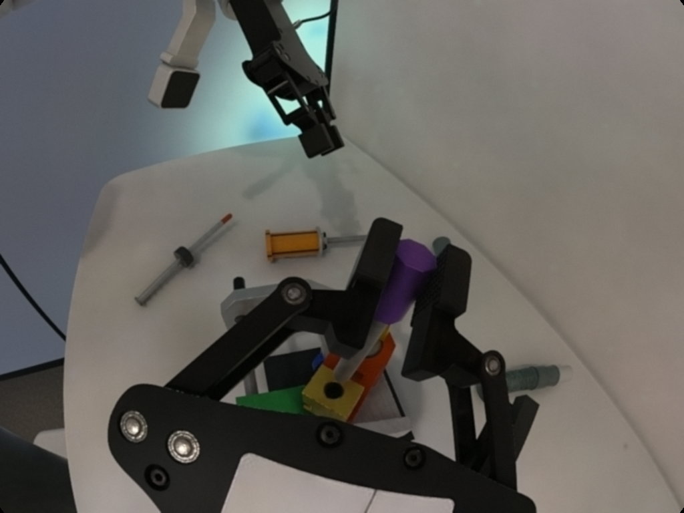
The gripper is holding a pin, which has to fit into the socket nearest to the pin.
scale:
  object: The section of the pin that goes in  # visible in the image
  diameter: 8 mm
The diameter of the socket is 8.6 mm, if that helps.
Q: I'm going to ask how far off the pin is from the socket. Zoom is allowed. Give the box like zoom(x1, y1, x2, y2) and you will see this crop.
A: zoom(290, 330, 390, 430)
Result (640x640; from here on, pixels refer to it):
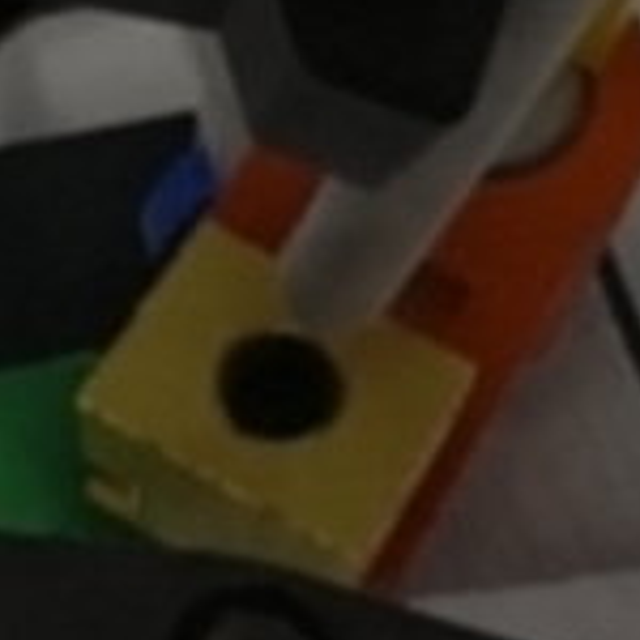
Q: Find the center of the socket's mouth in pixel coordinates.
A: [279, 386]
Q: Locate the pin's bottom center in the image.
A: [317, 305]
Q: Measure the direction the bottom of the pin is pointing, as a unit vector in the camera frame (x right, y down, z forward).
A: [-0.28, 0.73, 0.62]
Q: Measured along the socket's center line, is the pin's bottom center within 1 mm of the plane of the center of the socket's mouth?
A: No
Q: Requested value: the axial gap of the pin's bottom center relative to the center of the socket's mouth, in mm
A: 7.6
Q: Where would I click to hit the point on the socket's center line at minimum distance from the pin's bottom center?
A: [286, 350]
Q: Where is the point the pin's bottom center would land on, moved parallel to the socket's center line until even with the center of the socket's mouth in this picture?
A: [308, 342]
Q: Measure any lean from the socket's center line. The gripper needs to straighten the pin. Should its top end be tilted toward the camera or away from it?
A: toward
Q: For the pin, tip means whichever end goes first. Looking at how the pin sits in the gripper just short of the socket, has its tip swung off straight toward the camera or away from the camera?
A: Its tip has swung 6° toward the camera.
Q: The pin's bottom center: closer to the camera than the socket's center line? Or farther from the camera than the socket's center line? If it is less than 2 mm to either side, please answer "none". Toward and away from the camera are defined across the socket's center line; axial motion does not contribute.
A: Farther
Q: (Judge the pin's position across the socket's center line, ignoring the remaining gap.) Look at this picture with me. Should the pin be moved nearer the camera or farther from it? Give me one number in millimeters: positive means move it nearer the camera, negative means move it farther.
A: +4.0 mm
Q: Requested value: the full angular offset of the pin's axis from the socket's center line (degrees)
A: 12
